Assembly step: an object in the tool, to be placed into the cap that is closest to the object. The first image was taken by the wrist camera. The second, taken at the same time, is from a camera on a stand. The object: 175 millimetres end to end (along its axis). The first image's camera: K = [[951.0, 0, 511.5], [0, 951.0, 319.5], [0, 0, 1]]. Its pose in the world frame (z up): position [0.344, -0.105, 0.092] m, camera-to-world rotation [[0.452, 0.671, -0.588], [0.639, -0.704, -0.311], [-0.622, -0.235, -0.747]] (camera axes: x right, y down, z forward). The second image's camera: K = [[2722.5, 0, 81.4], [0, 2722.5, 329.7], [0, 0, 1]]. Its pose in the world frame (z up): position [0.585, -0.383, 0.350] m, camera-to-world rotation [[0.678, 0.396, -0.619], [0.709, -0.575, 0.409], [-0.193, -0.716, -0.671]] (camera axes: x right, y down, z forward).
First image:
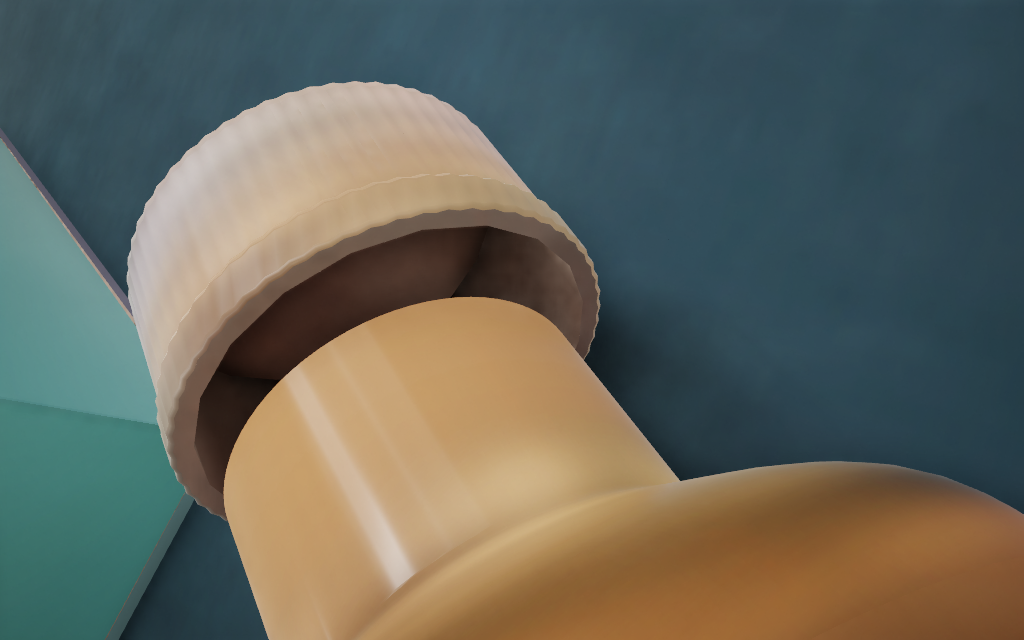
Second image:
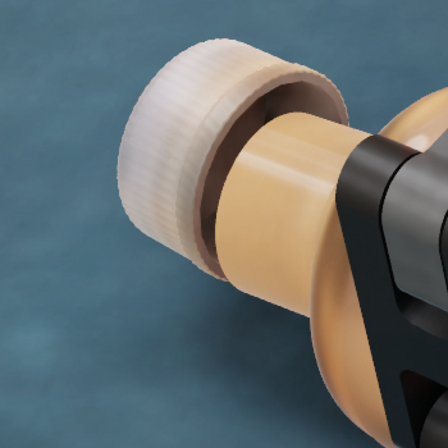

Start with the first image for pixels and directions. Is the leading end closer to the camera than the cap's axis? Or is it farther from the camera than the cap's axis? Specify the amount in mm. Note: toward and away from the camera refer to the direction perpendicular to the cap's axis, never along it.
farther, 3.3 mm
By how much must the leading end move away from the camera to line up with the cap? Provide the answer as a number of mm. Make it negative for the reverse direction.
-3.3
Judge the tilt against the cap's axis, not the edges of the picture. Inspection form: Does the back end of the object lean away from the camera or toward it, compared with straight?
The back end leans 6° toward the camera.
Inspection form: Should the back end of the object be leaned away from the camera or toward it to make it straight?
The back end should be leaned 6° away from the camera.
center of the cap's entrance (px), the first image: (403,389)
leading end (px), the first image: (414,449)
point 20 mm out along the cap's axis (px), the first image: (502,571)
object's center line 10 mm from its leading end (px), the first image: (460,532)
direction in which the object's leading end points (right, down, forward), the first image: [-0.45, -0.60, 0.66]
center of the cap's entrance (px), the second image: (272,178)
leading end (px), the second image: (278,204)
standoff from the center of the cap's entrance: 4.1 mm
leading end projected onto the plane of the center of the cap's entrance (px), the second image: (262,195)
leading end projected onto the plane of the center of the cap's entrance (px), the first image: (396,416)
